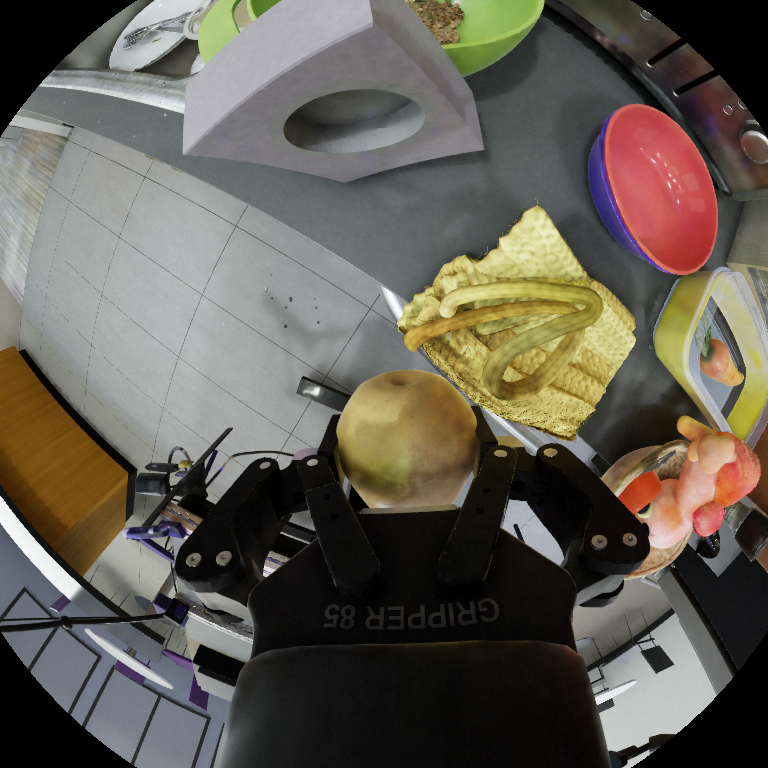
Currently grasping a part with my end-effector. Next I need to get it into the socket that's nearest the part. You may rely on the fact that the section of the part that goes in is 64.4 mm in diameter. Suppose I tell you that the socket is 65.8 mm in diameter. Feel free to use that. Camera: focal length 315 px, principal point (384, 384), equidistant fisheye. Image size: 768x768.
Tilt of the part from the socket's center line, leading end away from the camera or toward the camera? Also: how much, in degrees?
Toward, 1.6 degrees
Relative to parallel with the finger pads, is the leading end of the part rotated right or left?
Left
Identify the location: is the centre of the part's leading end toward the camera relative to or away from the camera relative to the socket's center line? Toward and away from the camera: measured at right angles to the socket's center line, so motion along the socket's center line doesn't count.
Toward
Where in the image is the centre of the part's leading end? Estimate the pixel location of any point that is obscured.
(400, 378)
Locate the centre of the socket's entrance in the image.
(354, 126)
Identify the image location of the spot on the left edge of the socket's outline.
(285, 139)
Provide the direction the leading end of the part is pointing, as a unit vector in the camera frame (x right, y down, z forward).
[-0.11, -0.93, -0.35]
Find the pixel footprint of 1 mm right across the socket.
2.2
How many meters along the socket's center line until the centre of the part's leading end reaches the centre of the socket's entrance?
0.1195 m
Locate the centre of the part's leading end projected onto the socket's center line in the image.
(383, 371)
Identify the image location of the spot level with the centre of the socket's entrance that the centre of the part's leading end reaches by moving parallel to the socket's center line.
(369, 111)
